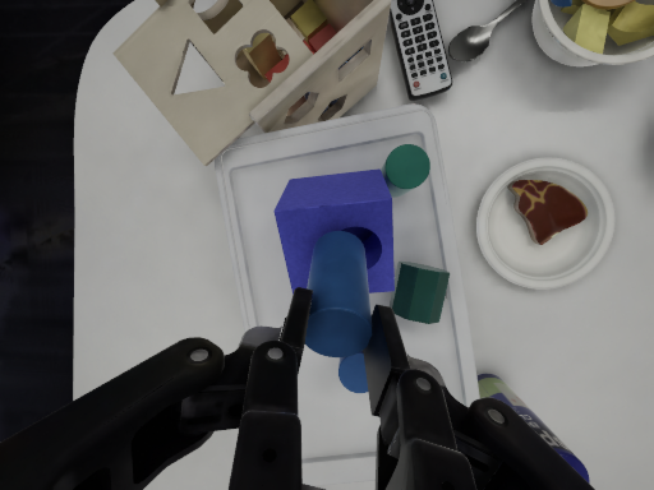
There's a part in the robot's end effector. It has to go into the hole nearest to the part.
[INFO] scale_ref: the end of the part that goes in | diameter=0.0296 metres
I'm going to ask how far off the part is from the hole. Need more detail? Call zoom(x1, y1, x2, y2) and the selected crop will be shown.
zoom(220, 160, 420, 360)
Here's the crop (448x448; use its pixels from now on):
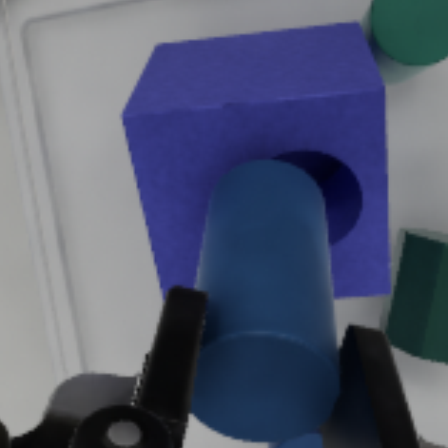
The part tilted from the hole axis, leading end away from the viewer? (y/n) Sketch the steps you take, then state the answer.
If it were straight, the part would be seen about 31° from end-on
It's seen about 34° from end-on
Its tail end leans 34 - 31 = 3° away from the viewer, so its leading end points toward the viewer
Answer: no
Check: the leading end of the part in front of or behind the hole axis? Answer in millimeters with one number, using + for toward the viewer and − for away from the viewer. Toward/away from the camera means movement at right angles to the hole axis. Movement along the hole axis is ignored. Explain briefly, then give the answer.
Leading end at x=266, y=208, hole at x=303, y=203
Gap along the axis ≈ 3.8 mm
Pushed straight in, it lands at x=266, y=201
Its miss has a component of 3.4 px toward the viewer
Scale that way ≈ 3.33 px/mm
Offset = 3.4 / 3.33 = 1.0 mm
Answer: 1.0
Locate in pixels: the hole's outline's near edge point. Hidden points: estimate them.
x=302, y=150
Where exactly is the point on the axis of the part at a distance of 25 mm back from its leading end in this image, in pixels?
x=264, y=270
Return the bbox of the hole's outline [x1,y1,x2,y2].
[244, 150, 362, 252]
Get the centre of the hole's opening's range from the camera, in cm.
17.8 cm
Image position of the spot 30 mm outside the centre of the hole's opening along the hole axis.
x=308, y=271
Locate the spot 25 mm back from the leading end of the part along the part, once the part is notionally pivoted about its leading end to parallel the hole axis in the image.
x=265, y=265
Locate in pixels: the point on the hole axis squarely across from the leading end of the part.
x=303, y=210
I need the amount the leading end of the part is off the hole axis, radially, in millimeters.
9.4
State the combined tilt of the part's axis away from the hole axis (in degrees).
3
